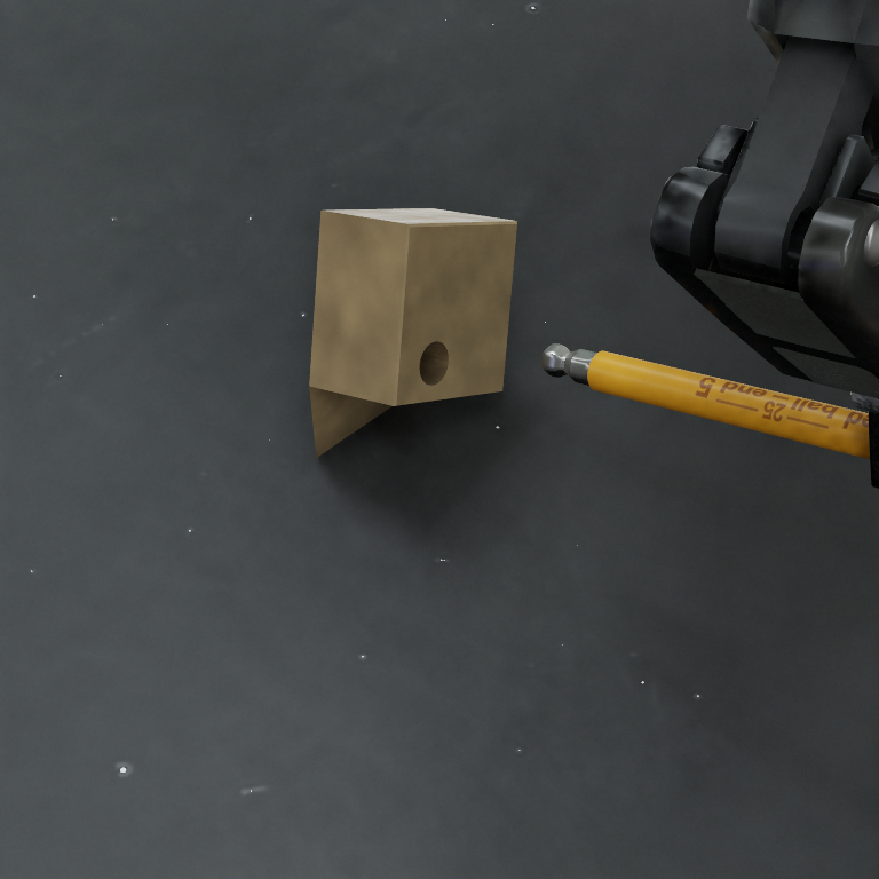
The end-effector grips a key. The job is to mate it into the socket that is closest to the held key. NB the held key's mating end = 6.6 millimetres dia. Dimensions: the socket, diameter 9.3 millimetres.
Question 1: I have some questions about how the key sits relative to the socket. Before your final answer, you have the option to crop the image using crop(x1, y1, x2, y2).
crop(280, 140, 680, 540)
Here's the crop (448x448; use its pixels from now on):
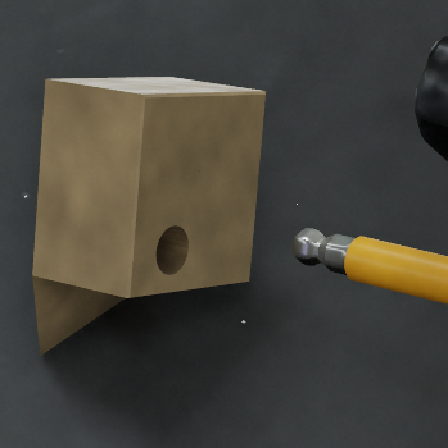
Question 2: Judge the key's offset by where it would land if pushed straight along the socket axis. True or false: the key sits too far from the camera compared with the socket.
False
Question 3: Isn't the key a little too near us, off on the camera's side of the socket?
Yes
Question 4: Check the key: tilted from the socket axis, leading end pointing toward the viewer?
yes
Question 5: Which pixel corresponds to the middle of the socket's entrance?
(172, 250)
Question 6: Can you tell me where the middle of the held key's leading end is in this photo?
(299, 244)
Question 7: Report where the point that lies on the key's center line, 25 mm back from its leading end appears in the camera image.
(424, 274)
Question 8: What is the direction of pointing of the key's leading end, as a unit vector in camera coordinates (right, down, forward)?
[-0.80, -0.23, 0.55]
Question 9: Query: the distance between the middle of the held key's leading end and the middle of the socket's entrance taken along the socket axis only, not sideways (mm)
31.1 mm
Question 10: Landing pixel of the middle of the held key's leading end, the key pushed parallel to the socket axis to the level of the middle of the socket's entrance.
(163, 216)
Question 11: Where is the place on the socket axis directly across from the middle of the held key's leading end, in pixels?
(307, 279)
